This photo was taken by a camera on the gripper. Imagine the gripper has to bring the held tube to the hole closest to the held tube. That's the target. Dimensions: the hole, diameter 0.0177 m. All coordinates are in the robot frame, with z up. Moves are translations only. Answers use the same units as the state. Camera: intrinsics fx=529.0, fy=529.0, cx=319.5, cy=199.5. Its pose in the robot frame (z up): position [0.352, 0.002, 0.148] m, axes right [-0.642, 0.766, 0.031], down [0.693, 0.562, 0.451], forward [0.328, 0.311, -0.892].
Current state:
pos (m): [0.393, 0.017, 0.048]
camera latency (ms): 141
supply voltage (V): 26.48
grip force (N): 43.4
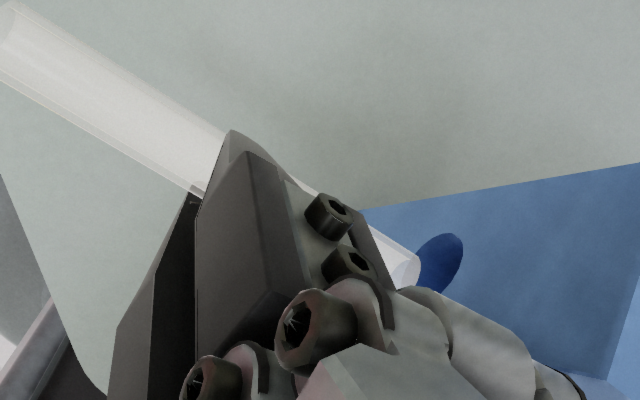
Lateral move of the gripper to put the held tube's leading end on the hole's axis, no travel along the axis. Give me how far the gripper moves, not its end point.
[-0.007, 0.000, 0.001]
